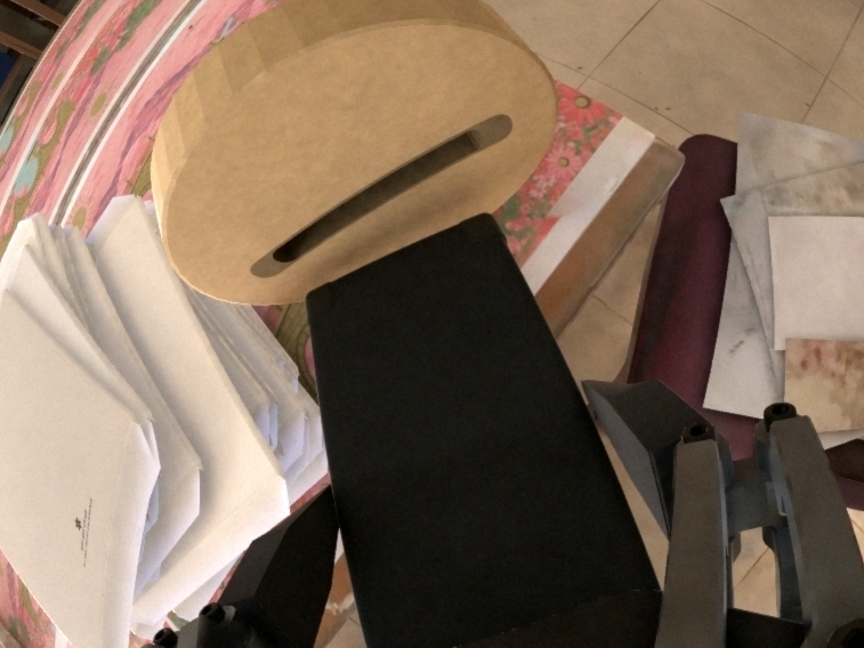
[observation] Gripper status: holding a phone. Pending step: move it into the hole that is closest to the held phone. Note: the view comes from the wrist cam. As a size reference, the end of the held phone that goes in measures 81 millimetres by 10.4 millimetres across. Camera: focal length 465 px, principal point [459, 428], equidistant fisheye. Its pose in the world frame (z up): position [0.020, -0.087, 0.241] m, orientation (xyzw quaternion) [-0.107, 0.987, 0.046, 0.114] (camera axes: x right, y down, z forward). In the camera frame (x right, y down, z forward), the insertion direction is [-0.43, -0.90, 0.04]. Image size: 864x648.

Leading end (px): [395, 254]
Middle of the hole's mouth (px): [374, 196]
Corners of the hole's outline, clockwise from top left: [267, 256], [480, 125], [488, 144], [287, 265]
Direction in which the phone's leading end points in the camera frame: [-0.27, -0.86, 0.43]
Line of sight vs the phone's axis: 41 degrees
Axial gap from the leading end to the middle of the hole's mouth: 9.4 mm
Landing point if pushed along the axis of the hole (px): [386, 236]
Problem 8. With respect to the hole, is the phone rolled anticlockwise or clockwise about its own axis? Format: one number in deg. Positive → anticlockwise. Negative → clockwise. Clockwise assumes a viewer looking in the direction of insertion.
-6
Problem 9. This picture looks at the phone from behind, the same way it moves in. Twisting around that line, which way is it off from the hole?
Clockwise.
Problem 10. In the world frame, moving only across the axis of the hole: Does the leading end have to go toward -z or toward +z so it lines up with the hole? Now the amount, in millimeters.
30.0 mm +z
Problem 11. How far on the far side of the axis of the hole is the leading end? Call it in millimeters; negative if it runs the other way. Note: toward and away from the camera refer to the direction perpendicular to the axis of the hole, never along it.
31.1
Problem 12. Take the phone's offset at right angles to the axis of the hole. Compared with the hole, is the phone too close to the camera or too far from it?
Too far
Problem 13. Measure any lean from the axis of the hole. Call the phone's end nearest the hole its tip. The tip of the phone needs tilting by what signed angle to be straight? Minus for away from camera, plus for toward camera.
+24°
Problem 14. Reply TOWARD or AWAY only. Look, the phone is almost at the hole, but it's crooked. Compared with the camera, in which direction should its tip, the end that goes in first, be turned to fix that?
TOWARD
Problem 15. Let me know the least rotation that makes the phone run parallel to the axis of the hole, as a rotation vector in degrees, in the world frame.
[-19, -15, 1]
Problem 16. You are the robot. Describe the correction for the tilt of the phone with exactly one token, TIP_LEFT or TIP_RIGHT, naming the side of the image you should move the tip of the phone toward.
TIP_LEFT
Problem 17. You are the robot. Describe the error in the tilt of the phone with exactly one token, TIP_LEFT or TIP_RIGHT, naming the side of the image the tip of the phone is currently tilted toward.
TIP_RIGHT
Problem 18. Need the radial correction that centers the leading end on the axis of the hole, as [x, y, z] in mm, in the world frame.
[-6.6, -5.2, 30.0]
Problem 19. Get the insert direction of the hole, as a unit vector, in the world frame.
[0.62, -0.79, 0.00]
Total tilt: 25 degrees
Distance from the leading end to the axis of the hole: 31.2 mm
